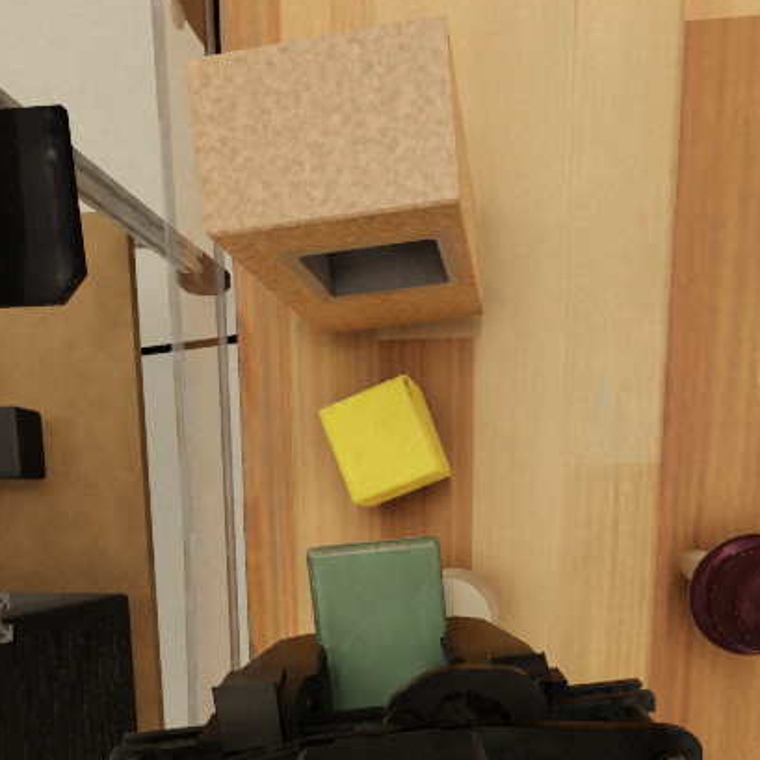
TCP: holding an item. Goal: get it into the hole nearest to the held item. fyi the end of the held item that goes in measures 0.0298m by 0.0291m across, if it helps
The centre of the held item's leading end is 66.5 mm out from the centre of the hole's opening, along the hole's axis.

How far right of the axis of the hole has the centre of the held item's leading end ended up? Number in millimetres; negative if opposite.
-7

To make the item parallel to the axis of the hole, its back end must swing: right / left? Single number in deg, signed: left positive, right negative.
0

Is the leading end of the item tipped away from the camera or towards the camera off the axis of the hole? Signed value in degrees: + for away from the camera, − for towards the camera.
1

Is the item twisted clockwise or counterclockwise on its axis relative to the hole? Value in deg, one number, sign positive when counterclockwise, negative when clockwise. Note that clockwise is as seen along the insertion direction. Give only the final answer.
-9

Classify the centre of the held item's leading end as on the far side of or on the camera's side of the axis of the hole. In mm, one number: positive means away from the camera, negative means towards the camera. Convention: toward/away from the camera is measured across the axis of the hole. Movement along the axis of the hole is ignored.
-17

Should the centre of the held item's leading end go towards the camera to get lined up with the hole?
No
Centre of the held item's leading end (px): (375, 541)
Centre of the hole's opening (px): (379, 270)
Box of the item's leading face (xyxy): [304, 535, 439, 548]
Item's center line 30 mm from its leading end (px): (387, 663)
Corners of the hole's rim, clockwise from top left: (296, 256), (435, 238), (449, 282), (333, 297)
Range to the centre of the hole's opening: 20.0 cm
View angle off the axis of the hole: 72°
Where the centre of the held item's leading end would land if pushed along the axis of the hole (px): (346, 245)
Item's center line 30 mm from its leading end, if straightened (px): (387, 663)
